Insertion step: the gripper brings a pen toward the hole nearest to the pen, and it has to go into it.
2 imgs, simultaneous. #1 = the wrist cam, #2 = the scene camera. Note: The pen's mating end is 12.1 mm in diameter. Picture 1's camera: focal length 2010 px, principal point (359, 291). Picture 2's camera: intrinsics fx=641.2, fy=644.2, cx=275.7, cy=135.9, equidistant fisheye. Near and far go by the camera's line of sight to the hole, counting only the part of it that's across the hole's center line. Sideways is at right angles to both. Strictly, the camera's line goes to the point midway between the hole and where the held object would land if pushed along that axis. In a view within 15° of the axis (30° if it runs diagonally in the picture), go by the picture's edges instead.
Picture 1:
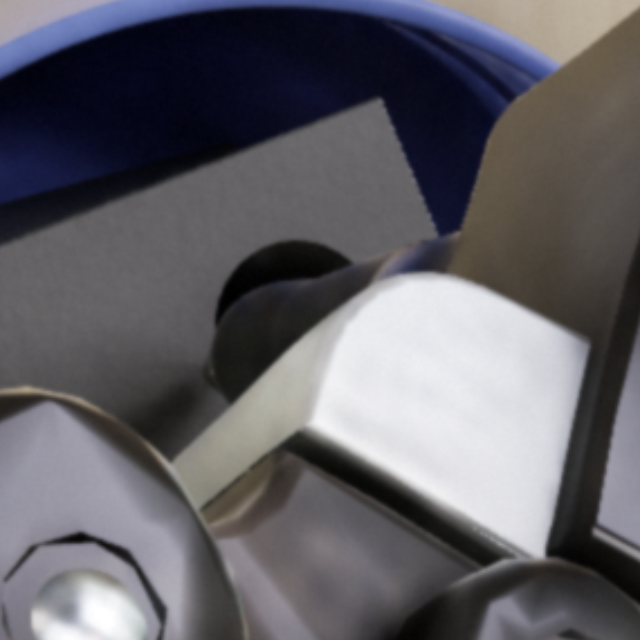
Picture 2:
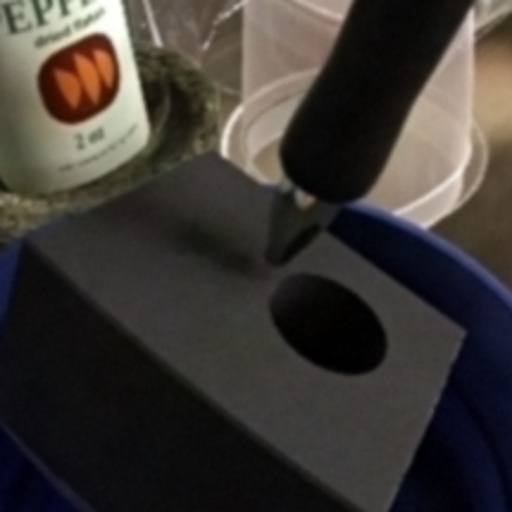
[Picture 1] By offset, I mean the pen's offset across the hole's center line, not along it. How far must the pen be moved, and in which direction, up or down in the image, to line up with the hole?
1.2 mm up

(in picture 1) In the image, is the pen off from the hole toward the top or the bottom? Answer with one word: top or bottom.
bottom

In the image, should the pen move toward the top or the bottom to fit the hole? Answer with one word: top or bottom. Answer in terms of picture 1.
top

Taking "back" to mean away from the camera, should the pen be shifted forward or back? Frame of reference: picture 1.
back

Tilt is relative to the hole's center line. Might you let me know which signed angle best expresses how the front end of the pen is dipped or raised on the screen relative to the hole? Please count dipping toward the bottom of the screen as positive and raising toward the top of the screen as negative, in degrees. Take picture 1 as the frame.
-2°

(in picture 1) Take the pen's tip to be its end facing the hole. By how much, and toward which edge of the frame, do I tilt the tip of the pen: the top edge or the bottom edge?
2° toward the bottom edge
